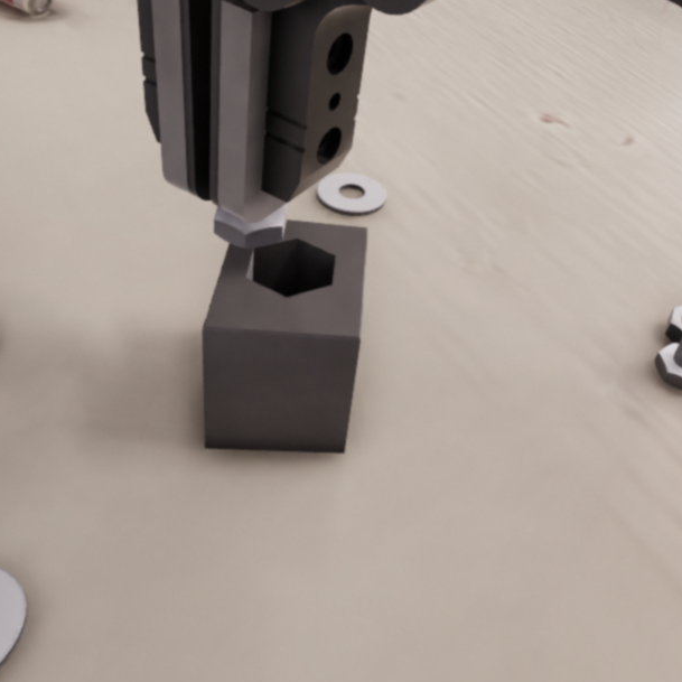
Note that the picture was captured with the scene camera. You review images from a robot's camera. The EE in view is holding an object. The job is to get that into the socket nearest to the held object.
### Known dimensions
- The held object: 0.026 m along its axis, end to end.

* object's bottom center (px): (251, 227)
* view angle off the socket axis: 49 deg
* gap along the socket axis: 7.5 mm
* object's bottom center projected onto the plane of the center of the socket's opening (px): (250, 258)
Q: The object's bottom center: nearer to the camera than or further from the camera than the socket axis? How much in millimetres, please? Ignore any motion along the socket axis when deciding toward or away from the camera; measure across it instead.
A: further, 1.9 mm
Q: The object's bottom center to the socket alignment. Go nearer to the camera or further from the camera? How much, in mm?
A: nearer, 1.9 mm
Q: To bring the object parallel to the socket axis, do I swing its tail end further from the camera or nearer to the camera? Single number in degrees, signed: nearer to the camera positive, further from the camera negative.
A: -1
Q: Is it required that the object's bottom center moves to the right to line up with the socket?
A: yes
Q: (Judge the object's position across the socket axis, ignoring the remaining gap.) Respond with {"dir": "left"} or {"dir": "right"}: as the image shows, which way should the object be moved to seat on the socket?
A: {"dir": "right"}
